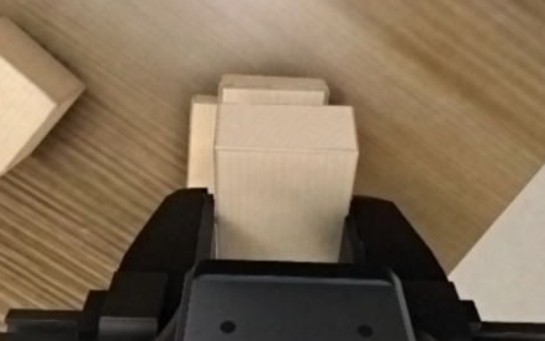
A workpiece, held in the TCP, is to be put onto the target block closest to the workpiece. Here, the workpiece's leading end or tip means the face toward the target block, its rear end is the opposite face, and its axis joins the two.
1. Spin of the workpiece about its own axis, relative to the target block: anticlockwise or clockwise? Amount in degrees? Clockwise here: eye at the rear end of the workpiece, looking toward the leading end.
anticlockwise, 1.0°
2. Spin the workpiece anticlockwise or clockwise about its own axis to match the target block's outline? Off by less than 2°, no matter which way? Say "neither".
neither
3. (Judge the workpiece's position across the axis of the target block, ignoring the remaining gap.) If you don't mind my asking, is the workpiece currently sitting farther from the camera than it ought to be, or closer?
closer
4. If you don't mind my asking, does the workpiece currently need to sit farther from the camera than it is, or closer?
farther
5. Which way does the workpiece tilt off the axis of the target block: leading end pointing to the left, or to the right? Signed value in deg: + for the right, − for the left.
1.4
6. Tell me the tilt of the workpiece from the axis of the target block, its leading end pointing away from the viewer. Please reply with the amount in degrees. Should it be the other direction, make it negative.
-27.7
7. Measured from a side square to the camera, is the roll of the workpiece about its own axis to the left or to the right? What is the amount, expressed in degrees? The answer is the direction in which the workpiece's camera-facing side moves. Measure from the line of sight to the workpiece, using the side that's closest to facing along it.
right, 3.1°
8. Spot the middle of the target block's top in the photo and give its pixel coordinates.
(268, 194)
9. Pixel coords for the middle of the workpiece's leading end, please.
(279, 200)
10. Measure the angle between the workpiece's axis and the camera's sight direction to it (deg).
46.8°
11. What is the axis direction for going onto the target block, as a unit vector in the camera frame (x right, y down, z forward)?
[0.01, -0.33, 0.94]
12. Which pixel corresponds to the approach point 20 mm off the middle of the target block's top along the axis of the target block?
(269, 220)
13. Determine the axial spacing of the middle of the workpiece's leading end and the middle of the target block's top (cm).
2.00 cm
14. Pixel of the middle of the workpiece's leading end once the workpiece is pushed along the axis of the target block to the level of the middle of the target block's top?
(277, 176)
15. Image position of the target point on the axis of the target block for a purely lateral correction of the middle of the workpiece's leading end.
(269, 220)
